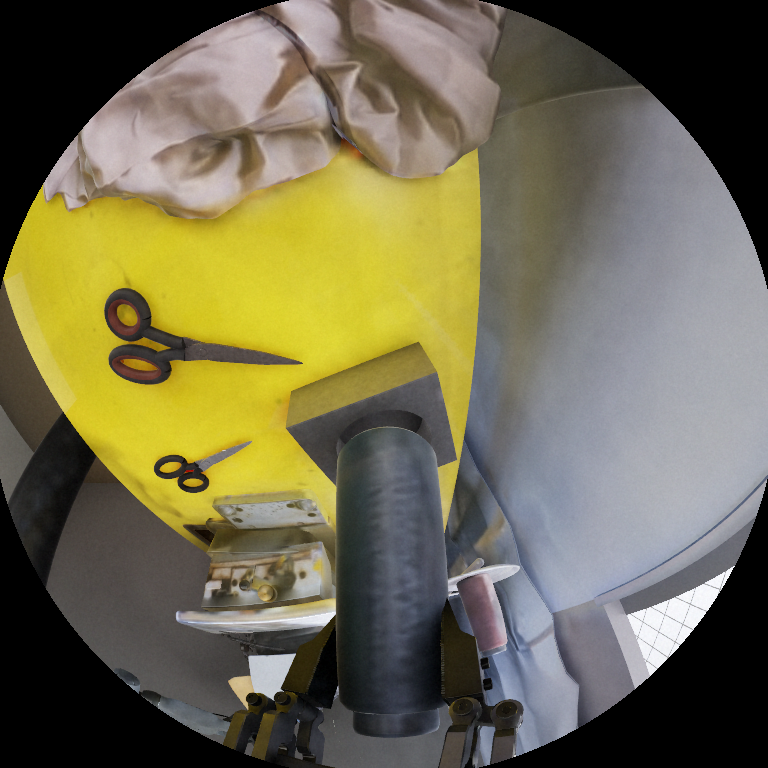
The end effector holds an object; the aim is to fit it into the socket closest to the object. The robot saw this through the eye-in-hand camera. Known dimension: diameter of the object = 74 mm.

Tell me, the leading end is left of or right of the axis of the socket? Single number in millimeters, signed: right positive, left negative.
-1.4
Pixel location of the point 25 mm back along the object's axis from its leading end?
(387, 487)
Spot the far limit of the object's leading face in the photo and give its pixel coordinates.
(393, 491)
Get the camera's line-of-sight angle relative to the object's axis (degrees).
45
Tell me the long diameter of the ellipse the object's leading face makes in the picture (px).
93
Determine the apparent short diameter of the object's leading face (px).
66
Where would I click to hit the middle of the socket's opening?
(385, 446)
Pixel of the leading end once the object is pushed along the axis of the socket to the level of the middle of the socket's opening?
(383, 447)
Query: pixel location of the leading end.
(387, 462)
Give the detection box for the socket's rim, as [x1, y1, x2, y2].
[336, 410, 431, 475]
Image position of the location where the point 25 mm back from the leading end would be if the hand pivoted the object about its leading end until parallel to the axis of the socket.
(393, 490)
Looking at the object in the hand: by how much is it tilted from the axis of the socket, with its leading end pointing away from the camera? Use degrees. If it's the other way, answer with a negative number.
9
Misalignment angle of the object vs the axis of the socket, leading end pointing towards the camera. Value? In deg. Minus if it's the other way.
-9
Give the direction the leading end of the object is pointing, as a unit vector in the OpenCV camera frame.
[-0.01, -0.47, 0.88]
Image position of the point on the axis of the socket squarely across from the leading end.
(388, 462)
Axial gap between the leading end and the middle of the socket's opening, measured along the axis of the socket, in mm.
16.1 mm
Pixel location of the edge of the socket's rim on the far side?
(391, 473)
